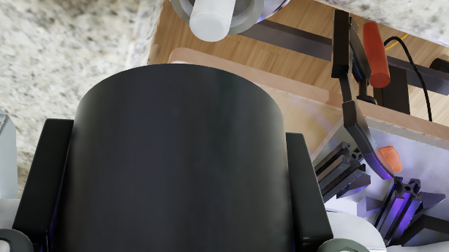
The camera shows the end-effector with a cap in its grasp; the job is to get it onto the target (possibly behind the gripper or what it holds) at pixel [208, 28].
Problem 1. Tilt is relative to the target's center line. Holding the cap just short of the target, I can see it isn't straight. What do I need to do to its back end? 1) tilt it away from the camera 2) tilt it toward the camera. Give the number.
2
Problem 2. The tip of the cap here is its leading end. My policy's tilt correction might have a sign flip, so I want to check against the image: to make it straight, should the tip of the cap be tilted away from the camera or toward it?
The tip should be tilted away from the camera.
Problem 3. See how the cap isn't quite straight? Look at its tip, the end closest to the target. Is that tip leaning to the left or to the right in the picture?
Left
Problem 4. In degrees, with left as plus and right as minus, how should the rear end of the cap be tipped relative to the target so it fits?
+10°
